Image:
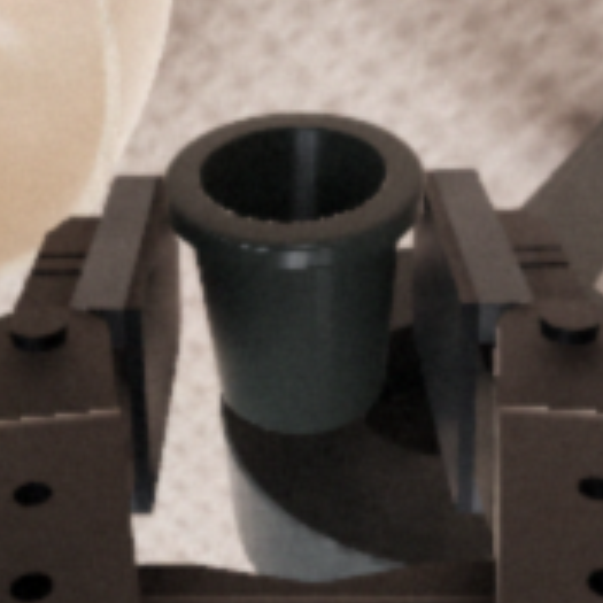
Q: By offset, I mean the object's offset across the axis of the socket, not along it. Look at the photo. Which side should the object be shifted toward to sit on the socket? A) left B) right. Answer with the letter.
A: B
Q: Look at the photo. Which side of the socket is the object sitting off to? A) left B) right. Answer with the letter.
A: A
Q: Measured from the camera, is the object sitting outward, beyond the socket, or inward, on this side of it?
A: Inward
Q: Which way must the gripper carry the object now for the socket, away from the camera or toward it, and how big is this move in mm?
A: Away from the camera, 5.1 mm.
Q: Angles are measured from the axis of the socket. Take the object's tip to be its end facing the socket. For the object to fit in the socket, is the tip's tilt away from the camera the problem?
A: No
